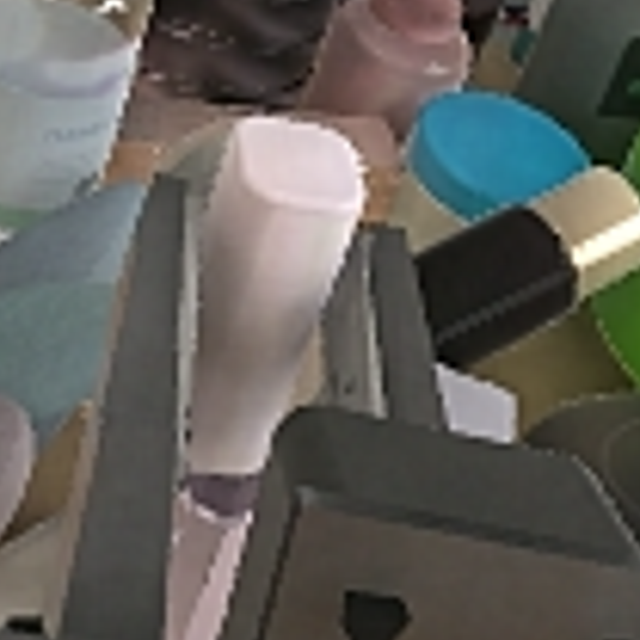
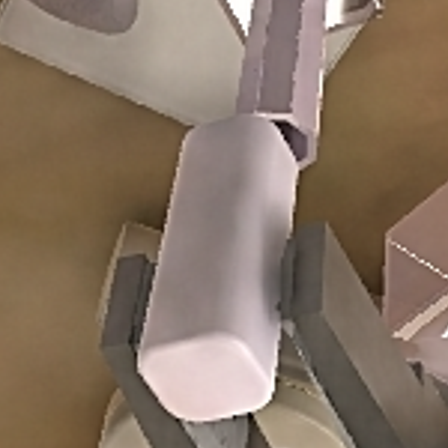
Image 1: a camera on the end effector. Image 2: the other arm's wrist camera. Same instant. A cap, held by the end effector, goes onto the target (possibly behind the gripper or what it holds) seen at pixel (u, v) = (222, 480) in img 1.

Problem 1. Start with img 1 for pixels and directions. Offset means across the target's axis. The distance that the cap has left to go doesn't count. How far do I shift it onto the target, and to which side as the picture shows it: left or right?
4.7 mm to the right
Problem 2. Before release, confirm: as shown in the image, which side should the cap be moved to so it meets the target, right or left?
Right
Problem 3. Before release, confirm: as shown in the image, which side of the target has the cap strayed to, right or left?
Left
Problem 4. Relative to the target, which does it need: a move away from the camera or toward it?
toward
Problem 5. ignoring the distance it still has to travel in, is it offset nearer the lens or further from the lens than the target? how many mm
further from the lens, 2.5 mm
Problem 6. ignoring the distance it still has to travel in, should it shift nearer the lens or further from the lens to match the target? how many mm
nearer the lens, 2.5 mm
